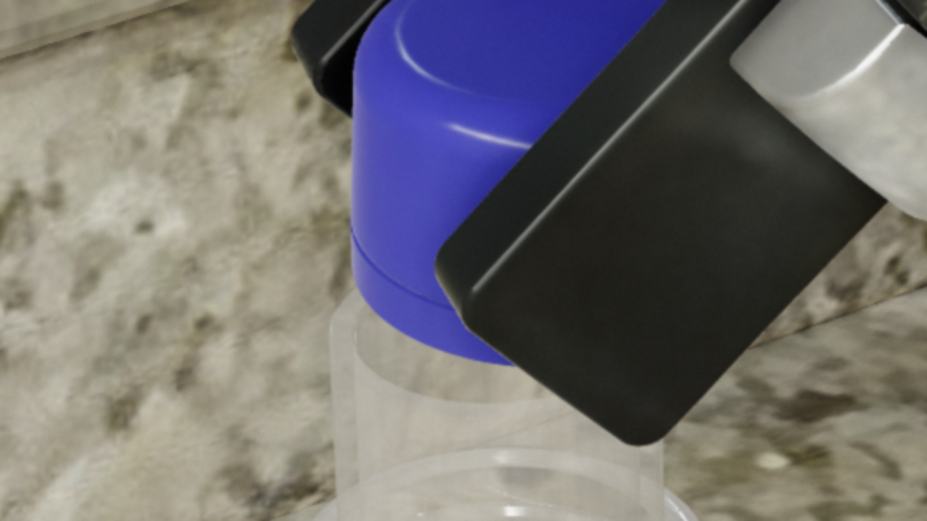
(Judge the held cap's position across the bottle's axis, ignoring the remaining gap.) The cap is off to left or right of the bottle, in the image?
Right
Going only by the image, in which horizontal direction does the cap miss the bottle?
Rightward
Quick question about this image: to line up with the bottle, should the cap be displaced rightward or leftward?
It should be displaced leftward.
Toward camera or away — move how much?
5 mm away from the camera.
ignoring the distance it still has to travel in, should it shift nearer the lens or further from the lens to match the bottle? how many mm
further from the lens, 5 mm
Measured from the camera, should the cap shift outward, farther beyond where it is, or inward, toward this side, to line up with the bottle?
Outward
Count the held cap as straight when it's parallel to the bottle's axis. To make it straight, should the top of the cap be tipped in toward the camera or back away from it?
It should be tipped 2 degrees back away from the camera.
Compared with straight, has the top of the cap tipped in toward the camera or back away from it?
It has tipped 2 degrees in toward the camera.
